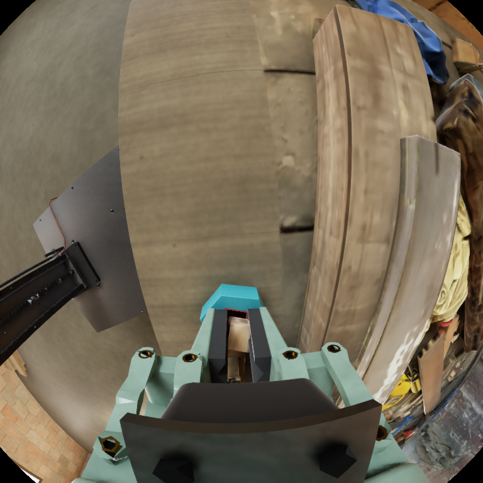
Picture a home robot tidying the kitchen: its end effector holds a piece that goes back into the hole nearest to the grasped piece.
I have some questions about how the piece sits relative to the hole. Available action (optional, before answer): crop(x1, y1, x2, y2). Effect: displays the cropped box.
crop(190, 290, 290, 390)
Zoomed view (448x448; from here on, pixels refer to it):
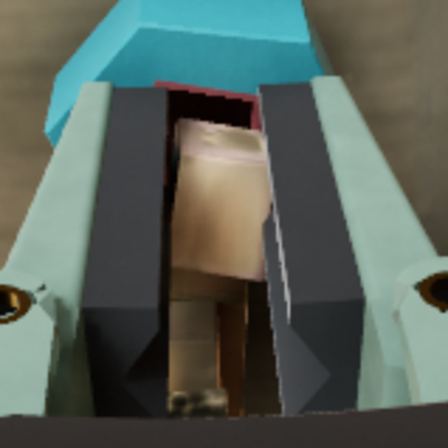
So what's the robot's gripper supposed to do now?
Swing the piece's rear end 12 deg away from the camera, pivoting on its leading end. Move the piece 1.6 mm left and 4.1 mm toward the camera. Then slide it straight in.
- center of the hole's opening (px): (205, 151)
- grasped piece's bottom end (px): (217, 181)
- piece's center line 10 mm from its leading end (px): (219, 212)
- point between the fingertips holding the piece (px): (214, 156)
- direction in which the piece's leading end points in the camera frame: [-0.04, -0.05, 1.00]
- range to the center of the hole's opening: 15.3 cm
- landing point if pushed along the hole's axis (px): (217, 172)
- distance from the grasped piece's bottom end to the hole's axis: 4.4 mm
